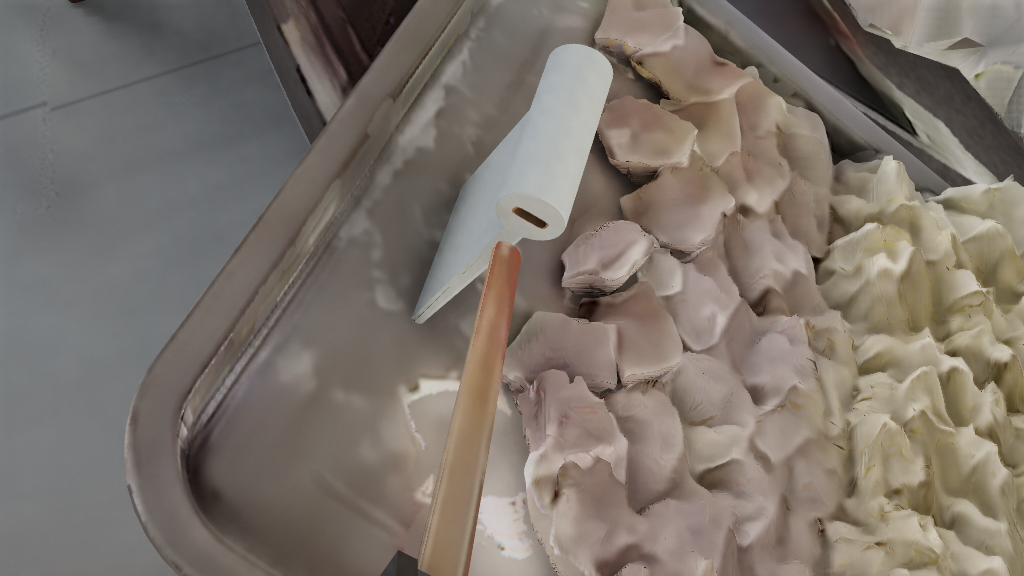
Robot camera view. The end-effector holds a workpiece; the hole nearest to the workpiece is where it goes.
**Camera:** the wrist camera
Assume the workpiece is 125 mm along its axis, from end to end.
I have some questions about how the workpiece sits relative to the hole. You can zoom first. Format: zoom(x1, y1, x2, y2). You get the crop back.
zoom(410, 170, 580, 340)
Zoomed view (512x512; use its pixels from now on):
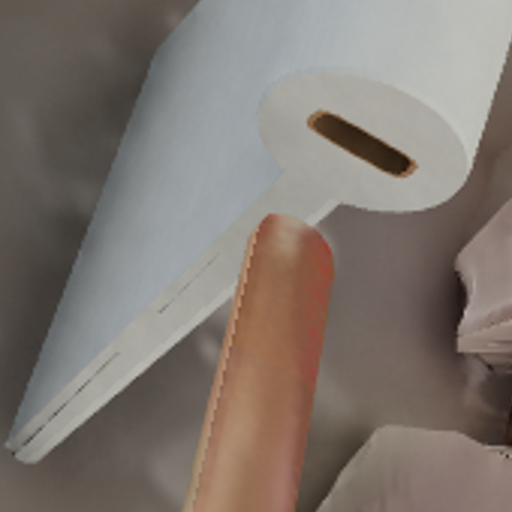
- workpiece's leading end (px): (296, 231)
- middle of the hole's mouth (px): (362, 144)
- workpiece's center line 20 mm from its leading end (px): (262, 397)
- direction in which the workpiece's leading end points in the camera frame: [0.12, -0.61, 0.78]
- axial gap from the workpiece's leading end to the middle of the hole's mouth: 7.4 mm
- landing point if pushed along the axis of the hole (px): (323, 154)
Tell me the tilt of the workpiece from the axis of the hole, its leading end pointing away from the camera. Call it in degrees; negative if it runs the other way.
19.8
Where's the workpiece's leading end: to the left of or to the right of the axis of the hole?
left
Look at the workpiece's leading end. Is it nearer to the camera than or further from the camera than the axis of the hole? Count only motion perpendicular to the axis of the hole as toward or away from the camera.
further
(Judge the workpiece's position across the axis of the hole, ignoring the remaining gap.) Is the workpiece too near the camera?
No
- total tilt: 20.3°
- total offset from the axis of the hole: 3.9 mm
